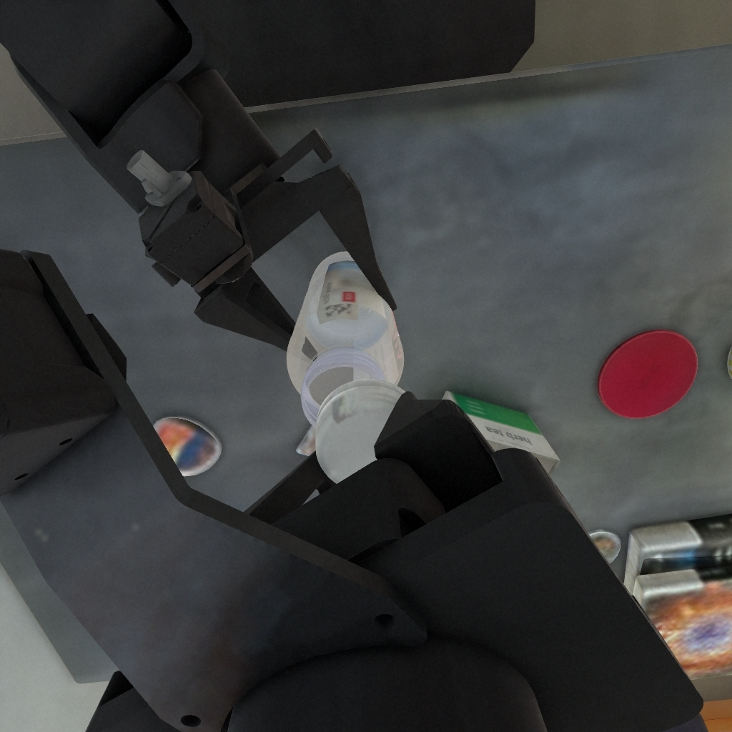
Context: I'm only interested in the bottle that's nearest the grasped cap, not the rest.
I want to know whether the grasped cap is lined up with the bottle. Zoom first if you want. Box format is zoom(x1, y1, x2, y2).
zoom(250, 360, 470, 580)
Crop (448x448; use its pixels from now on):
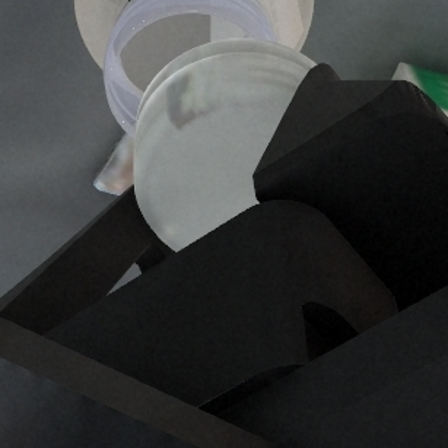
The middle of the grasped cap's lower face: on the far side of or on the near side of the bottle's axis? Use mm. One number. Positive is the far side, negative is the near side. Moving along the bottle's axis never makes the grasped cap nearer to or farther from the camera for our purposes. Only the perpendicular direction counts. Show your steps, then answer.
Leading end at (241, 129), bottle at (192, 87)
Gap along the axis ≈ 4.0 mm
Pushed straight on, it lands at (240, 118)
Its miss has a component of 32.6 px to the far side
Scale that way ≈ 4.31 px/mm
Offset = 32.6 / 4.31 = 7.6 mm
Answer: 7.6
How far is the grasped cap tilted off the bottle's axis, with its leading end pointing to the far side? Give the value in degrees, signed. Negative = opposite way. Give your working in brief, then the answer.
Leading end at (241, 129)
20 mm back along its center line: (244, 188)
If it were straight, that would be at (244, 188)
The difference has a component of 0.1 px to the far side
At about 4.63 px/mm, that's 0.1 / 4.63 = 0.0 mm
Its rear end leans asin(0.0 / 20) = 0° that way
Answer: 0
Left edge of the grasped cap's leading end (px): (135, 130)
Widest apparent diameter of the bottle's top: 173 px
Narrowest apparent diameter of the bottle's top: 150 px
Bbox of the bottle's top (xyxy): [106, 9, 277, 159]
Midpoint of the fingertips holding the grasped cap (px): (245, 149)
